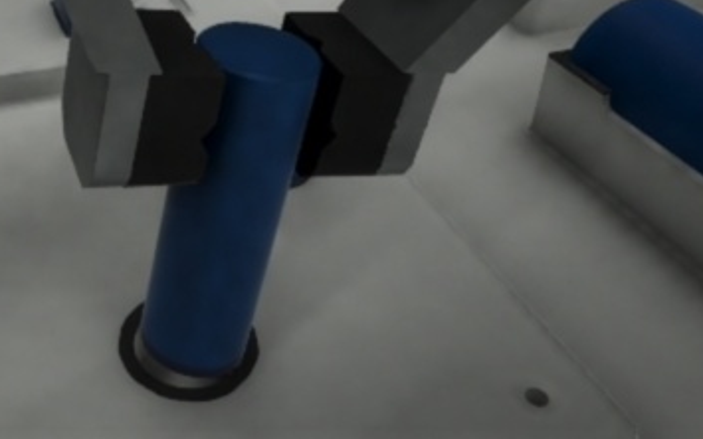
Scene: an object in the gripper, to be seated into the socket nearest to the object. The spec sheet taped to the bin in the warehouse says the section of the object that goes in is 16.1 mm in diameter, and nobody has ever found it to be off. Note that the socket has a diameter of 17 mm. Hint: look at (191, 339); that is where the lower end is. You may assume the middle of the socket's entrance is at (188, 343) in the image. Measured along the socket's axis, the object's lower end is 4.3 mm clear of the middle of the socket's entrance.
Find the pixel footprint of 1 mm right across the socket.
6.4
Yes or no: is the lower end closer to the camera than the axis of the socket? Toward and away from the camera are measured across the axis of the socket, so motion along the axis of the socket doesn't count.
Yes
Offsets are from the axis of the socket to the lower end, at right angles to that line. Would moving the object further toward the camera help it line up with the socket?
No
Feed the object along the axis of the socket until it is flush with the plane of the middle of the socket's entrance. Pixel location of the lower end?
(191, 359)
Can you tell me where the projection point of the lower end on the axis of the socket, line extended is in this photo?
(189, 323)
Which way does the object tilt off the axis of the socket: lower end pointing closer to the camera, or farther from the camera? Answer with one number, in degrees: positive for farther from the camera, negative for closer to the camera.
-3
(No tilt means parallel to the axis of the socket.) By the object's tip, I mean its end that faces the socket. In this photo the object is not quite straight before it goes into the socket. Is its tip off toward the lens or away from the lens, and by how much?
Toward the lens, 3°
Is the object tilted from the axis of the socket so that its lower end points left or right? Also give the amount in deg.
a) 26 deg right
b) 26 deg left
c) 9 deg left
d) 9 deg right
c
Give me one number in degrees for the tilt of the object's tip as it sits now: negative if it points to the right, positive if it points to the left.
+9°
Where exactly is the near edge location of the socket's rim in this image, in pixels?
(187, 388)
